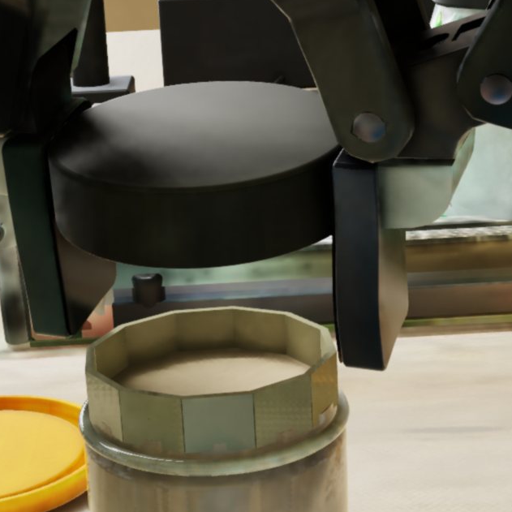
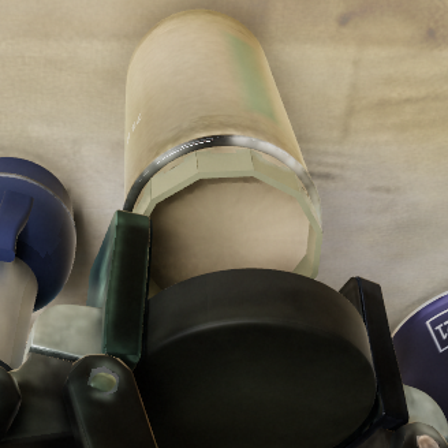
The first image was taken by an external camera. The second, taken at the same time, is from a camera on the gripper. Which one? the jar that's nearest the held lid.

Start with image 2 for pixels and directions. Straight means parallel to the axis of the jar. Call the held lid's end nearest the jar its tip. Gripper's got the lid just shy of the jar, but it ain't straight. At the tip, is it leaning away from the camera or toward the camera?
Toward
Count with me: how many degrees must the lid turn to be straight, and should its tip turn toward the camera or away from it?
8 degrees, away from the camera.
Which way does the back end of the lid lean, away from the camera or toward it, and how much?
Away from the camera, 8 degrees.
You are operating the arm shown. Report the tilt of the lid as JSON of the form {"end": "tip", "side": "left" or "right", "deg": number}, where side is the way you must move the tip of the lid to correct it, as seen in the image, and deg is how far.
{"end": "tip", "side": "left", "deg": 3}
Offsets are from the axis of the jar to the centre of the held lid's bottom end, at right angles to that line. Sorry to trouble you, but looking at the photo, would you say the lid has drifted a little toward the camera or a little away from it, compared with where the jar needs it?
away
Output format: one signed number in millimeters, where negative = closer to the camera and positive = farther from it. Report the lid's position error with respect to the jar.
5.1
